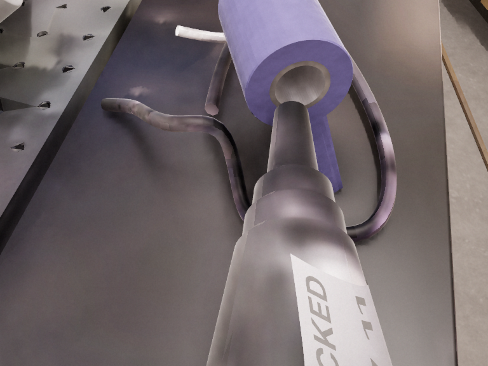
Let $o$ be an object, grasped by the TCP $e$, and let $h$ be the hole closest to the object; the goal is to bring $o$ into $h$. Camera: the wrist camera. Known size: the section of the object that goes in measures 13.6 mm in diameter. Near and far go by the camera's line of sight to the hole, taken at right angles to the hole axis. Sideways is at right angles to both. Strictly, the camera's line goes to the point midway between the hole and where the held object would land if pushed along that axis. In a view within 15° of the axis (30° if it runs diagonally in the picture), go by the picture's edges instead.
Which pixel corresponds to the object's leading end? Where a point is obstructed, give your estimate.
[291, 114]
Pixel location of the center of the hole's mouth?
[300, 87]
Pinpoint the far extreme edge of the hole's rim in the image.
[307, 104]
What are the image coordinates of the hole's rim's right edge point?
[324, 76]
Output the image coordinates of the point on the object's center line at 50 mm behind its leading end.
[294, 262]
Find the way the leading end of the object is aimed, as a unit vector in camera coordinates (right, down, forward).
[0.04, -0.77, 0.64]
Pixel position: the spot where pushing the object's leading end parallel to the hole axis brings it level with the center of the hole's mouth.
[283, 94]
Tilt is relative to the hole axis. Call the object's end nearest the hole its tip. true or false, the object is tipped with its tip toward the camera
false
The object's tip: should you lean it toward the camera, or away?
toward
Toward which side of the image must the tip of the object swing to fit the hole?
Left
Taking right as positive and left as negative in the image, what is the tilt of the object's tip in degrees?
13°
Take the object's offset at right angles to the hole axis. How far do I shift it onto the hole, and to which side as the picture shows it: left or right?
5.5 mm to the right
